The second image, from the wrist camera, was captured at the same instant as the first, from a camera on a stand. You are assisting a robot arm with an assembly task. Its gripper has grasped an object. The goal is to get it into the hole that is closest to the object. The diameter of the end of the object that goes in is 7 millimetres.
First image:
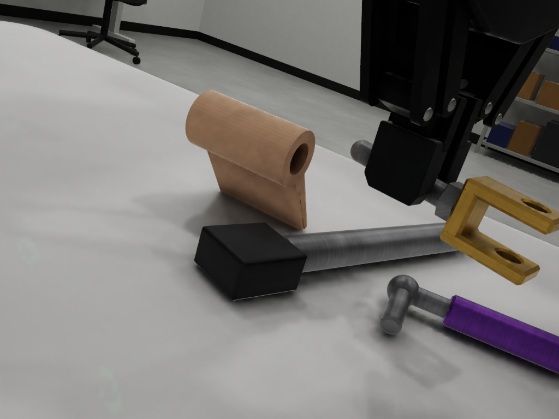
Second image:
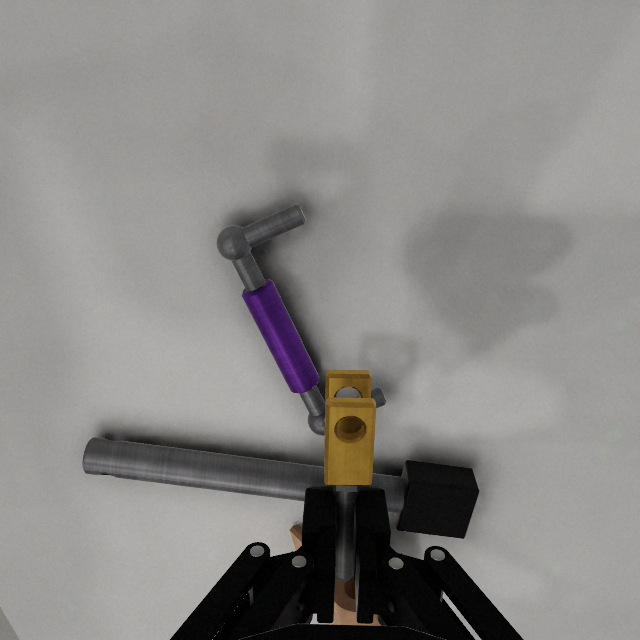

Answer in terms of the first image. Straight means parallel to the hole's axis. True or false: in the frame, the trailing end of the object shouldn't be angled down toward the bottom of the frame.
True

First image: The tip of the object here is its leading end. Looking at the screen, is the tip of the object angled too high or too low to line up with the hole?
Too high

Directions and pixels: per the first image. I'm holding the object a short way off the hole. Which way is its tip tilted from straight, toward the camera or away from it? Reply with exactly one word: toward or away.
away

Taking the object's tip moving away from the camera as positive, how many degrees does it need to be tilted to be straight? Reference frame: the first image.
-11.9°

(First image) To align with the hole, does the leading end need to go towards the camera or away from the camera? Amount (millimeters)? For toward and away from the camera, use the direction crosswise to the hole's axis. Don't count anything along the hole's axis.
towards, 0.5 mm
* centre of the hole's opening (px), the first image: [299, 159]
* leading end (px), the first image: [353, 146]
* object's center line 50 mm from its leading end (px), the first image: [498, 226]
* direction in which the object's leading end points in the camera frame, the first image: [-0.68, -0.48, 0.56]
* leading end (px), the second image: [342, 577]
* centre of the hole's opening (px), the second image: [361, 585]
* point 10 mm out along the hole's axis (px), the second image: [355, 562]
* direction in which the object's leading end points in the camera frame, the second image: [-0.01, 0.92, 0.38]
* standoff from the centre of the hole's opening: 14.9 mm
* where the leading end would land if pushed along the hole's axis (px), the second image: [352, 613]
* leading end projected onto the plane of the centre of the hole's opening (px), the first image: [312, 129]
